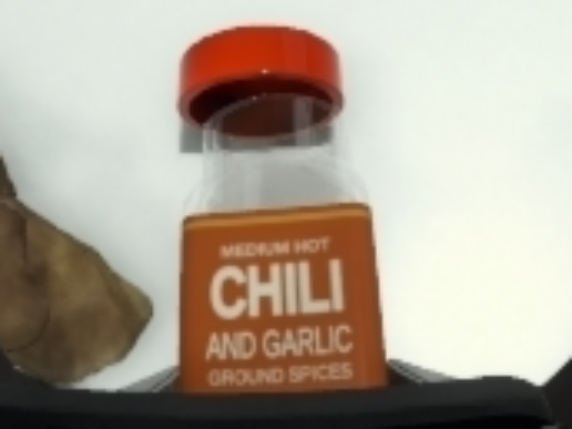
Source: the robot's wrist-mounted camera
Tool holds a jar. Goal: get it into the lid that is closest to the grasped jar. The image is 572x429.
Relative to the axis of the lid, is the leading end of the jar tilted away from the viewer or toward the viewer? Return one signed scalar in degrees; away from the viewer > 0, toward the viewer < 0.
+9
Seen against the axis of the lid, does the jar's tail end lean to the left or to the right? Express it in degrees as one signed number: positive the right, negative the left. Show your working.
Leading end at x=276, y=133
50 mm back along its center line: x=284, y=319
If it were straight, that would be at x=282, y=325
The difference has a component of 2.0 px to the right
At about 4.32 px/mm, that's 2.0 / 4.32 = 0.5 mm
Its tail end leans asin(0.5 / 50) = 1° that way, so its leading end points to the left
Answer: +1
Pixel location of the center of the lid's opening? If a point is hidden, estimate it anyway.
x=260, y=108
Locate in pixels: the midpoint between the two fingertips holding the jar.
x=279, y=379
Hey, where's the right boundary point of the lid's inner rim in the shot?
x=334, y=106
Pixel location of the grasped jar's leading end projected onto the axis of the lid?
x=261, y=133
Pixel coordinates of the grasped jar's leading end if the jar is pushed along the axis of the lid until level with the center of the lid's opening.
x=275, y=108
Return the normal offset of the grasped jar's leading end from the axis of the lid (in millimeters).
3.9 mm
